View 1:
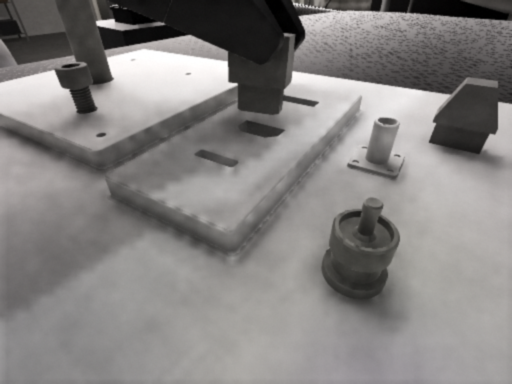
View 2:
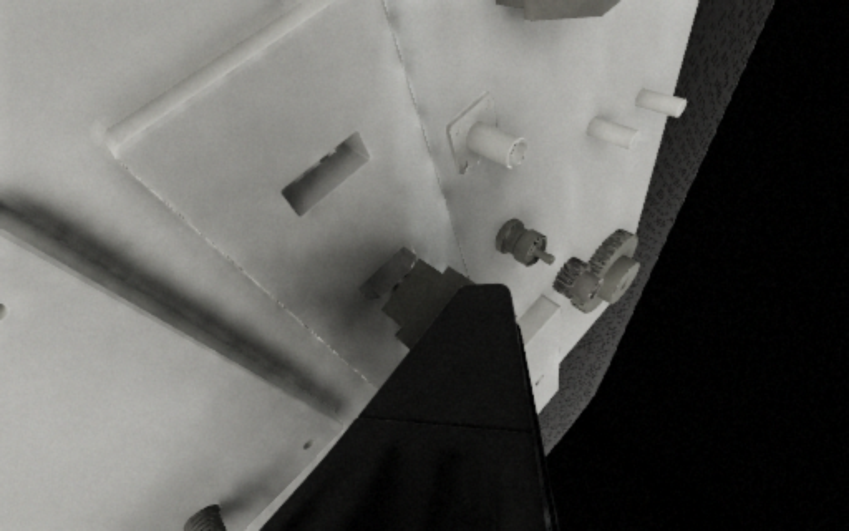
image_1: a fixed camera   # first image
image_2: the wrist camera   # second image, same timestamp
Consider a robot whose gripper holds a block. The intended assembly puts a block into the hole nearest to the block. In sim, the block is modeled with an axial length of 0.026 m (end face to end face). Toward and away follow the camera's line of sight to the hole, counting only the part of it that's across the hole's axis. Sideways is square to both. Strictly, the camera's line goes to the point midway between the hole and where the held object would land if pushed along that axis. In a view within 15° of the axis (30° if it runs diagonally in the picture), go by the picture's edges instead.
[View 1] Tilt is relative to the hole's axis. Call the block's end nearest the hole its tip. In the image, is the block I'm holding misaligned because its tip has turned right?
No

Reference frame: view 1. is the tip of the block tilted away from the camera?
no

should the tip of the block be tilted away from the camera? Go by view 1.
yes

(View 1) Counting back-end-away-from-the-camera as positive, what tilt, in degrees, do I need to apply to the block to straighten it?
-4 degrees
